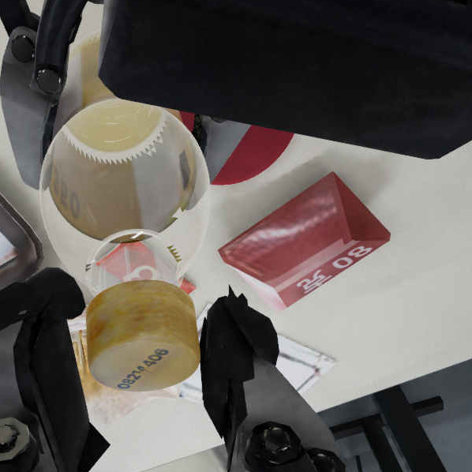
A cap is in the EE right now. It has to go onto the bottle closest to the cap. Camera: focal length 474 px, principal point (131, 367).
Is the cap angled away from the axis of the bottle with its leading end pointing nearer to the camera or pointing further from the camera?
nearer

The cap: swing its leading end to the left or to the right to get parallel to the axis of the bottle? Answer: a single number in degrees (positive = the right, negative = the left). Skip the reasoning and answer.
-1

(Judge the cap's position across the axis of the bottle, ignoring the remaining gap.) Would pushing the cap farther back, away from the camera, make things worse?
No

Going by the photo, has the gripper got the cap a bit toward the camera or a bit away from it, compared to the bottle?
A bit toward the camera, 3.1 mm.

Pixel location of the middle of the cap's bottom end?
(140, 313)

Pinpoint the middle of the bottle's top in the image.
(139, 307)

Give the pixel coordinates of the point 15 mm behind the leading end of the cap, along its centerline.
(144, 361)

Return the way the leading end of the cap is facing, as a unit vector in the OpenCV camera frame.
[-0.06, -0.87, 0.48]

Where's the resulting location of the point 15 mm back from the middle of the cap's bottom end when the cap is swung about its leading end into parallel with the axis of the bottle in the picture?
(144, 353)

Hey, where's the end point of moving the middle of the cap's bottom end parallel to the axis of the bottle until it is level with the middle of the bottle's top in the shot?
(138, 299)
